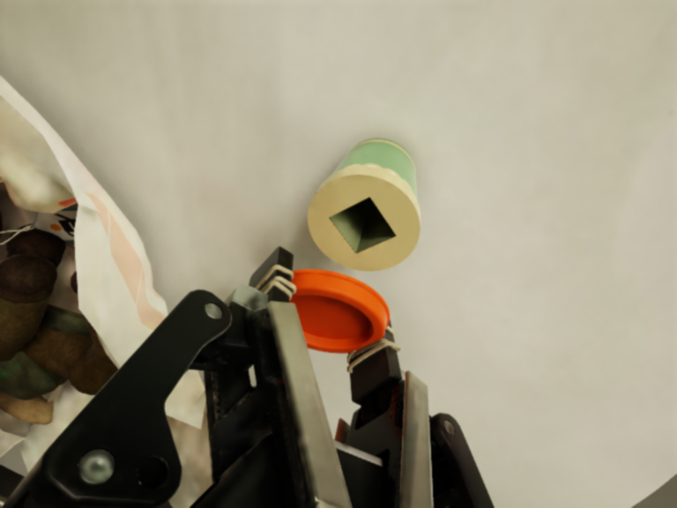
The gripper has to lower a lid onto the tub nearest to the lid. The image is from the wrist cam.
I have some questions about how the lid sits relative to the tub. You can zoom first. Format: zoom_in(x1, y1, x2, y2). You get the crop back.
zoom_in(120, 100, 420, 400)
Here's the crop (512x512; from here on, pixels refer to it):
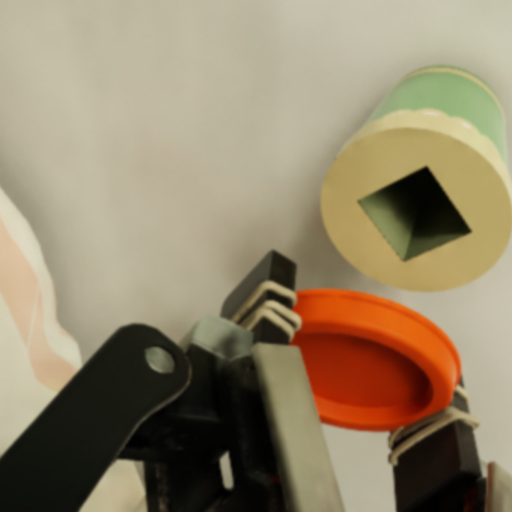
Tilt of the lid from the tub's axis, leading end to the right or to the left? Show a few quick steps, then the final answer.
Leading end at (353, 355)
10 mm back along its center line: (345, 391)
If it were straight, that would be at (343, 385)
The difference has a component of 3.6 px to the right
At about 4.35 px/mm, that's 3.6 / 4.35 = 0.8 mm
Its rear end leans asin(0.8 / 10) = 5° that way, so its leading end points to the left
Final answer: Left
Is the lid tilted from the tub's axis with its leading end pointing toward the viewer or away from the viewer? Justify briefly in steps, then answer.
If it were straight, the lid would be seen about 46° from end-on
It's seen about 58° from end-on
Its rear end leans 58 - 46 = 12° away from the viewer, so its leading end points toward the viewer
Final answer: Toward
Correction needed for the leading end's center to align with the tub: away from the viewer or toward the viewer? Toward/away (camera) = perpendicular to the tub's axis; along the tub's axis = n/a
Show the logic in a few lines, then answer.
Leading end at (353, 355), tub at (414, 216)
Gap along the axis ≈ 22.4 mm
Pushed straight on, it lands at (372, 297)
Its miss has a component of 89.3 px away from the viewer
Scale that way ≈ 3.12 px/mm
Offset = 89.3 / 3.12 = 28.6 mm
Final answer: Toward
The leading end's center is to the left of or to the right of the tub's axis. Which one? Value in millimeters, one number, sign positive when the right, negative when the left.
-3.7
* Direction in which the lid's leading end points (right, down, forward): [0.17, -0.76, 0.63]
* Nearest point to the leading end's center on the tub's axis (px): (397, 272)
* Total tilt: 13°
